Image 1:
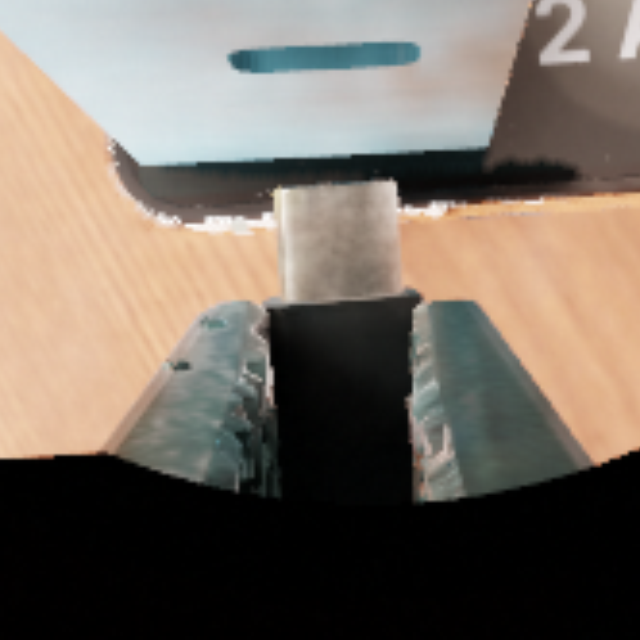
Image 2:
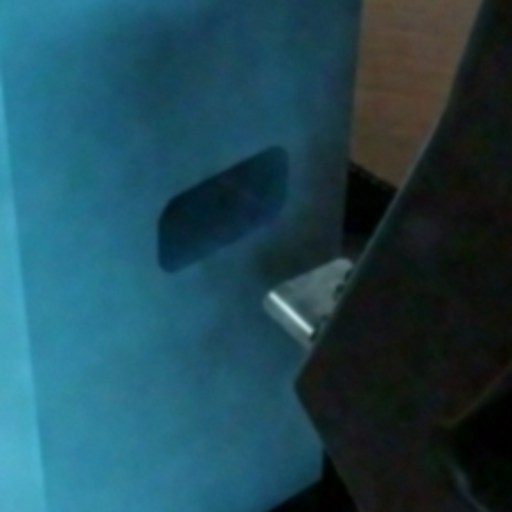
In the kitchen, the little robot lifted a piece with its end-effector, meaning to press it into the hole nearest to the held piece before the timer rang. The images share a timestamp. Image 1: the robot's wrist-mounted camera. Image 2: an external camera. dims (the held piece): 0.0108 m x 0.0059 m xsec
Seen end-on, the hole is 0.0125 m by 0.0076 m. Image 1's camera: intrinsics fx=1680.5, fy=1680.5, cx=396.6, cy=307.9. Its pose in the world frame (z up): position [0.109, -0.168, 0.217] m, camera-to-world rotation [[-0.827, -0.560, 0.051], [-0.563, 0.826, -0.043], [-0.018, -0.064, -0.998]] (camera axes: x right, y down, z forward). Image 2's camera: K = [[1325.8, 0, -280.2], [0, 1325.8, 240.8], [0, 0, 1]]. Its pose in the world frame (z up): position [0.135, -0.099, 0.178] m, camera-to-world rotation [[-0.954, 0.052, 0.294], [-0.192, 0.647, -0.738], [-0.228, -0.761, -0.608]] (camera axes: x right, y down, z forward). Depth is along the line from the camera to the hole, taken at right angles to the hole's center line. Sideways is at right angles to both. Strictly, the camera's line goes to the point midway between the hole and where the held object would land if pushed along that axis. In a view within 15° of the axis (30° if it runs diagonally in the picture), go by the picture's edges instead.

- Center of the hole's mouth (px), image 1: (325, 57)
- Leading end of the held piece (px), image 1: (334, 184)
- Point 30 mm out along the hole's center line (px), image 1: (347, 521)
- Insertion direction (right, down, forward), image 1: [-0.05, -1.00, 0.07]
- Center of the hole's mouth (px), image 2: (223, 210)
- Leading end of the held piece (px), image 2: (303, 281)
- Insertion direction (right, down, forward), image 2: [-0.42, -0.49, 0.77]
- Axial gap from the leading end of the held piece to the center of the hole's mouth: 0.0080 m
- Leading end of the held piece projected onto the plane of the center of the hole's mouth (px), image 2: (225, 229)
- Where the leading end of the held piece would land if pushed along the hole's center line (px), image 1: (329, 64)
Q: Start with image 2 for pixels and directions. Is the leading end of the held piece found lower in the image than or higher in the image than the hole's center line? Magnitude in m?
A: 0.0011 m lower
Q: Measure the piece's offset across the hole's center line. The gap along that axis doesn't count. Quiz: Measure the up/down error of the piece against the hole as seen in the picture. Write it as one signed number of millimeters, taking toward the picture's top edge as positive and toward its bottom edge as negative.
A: -1.1 mm
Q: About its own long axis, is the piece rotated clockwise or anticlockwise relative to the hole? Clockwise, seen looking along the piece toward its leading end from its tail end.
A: Clockwise
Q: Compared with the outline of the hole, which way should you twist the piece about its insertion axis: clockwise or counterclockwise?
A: Twist it counterclockwise.
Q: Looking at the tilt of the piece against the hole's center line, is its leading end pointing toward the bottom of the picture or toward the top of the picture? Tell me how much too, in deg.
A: 7° up
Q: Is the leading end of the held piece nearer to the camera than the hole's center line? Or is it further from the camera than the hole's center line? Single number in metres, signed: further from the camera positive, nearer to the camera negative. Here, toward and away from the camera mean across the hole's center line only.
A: 0.0017
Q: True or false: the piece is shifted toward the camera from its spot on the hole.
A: False
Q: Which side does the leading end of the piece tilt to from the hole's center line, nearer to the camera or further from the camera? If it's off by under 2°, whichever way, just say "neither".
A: Nearer
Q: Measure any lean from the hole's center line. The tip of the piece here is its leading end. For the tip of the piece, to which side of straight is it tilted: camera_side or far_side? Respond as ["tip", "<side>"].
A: ["tip", "camera_side"]
